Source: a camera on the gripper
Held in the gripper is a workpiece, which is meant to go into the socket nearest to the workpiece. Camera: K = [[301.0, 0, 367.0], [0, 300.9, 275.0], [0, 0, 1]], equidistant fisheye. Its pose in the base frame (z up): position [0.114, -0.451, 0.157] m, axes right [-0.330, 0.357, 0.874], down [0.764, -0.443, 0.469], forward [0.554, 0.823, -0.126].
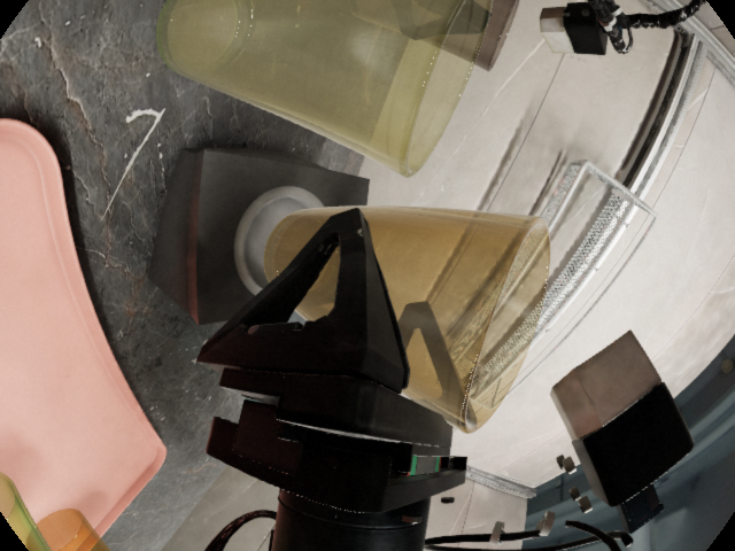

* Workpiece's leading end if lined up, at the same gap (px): x=292, y=246
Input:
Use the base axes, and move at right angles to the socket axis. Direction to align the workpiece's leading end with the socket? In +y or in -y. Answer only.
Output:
-y
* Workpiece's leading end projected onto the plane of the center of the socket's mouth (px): x=299, y=254
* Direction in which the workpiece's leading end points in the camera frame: [-0.71, -0.25, 0.66]
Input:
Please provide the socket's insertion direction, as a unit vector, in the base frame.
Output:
[0.44, 0.36, -0.82]
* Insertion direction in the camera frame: [-0.73, -0.21, 0.65]
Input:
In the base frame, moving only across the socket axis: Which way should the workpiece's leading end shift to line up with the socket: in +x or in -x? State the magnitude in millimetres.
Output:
-x, 6 mm
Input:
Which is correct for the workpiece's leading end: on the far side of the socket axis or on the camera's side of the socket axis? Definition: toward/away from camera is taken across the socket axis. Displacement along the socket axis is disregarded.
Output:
Far side
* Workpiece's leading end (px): x=303, y=255
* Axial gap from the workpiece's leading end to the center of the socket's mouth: 5 mm
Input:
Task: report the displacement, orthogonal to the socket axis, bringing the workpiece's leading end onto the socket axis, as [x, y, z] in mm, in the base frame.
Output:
[-6.3, -6.3, -6.2]
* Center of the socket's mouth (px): x=288, y=245
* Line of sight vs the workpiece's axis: 36 deg
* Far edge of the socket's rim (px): x=324, y=255
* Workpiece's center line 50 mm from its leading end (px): x=354, y=273
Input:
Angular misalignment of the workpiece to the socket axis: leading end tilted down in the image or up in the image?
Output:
Up
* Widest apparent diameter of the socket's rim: 100 px
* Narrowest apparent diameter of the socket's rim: 82 px
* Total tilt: 3 deg
